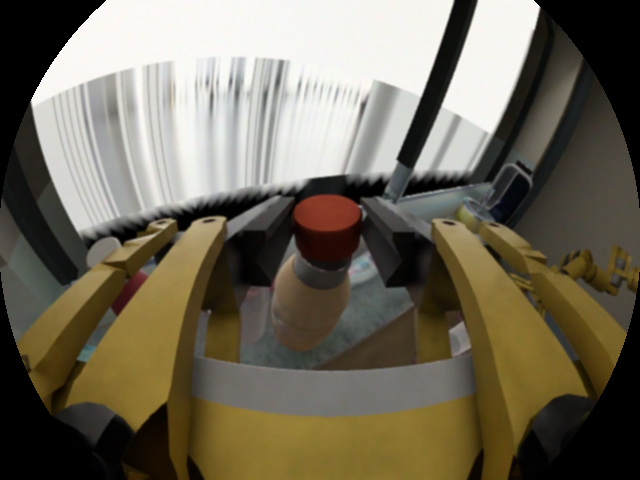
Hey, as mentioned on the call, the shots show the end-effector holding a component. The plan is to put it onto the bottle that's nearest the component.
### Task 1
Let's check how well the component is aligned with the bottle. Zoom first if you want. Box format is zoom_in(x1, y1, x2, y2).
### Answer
zoom_in(270, 190, 390, 310)
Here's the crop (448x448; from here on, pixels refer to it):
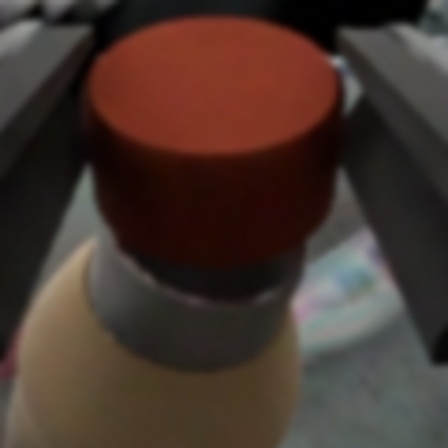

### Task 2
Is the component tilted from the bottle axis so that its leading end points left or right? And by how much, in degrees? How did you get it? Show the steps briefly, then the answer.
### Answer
Leading end at (214, 179)
20 mm back along its center line: (213, 76)
If it were straight, that would be at (246, 85)
The difference has a component of 33.9 px left
At about 6.74 px/mm, that's 33.9 / 6.74 = 5.0 mm
Its top leans asin(5.0 / 20) = 14° that way, so its leading end points right
Final answer: right, 14°

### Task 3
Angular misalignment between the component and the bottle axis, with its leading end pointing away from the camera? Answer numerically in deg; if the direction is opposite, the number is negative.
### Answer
-1

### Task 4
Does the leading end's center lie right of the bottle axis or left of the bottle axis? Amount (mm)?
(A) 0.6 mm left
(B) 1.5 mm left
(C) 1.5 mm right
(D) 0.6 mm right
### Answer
B

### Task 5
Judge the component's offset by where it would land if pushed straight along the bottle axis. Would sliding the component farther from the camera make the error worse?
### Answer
Yes

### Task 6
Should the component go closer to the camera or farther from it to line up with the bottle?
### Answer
Closer
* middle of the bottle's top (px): (208, 223)
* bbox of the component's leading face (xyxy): [93, 109, 336, 267]
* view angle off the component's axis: 50°
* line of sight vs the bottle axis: 44°
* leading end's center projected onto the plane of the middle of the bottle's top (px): (205, 205)
